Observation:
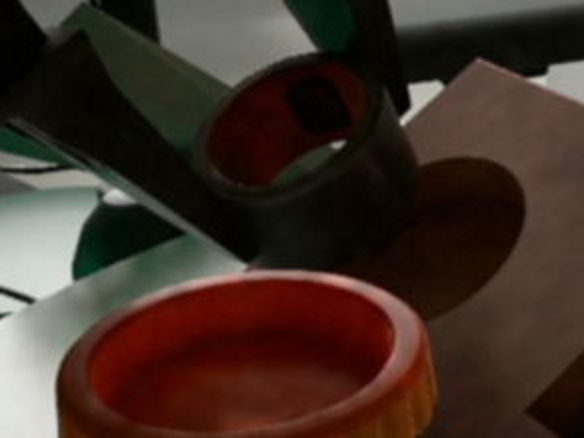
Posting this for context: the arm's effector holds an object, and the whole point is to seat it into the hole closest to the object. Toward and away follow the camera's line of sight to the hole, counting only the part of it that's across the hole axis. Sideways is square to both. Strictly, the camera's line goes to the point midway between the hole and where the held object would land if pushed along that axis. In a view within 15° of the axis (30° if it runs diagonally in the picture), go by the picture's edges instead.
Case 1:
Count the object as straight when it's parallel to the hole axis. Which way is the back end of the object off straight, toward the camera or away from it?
Toward the camera, by 6°.

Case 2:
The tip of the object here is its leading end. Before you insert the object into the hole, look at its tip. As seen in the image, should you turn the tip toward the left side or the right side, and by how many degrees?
The right side, 5 degrees

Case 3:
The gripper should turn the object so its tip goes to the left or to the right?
So the tip goes to the right.

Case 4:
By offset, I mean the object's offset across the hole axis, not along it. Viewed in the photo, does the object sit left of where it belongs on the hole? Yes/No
Yes

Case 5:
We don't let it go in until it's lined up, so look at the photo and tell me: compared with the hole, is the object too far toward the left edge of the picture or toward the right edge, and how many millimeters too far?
Toward the left edge, 12.9 mm

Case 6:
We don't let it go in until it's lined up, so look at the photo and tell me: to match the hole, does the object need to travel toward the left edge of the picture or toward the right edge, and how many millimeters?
Toward the right edge, 12.9 mm

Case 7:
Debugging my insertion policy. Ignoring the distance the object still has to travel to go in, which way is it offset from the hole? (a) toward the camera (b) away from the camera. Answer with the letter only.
b

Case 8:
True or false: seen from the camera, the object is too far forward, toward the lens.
False

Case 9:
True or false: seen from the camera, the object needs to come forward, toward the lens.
True
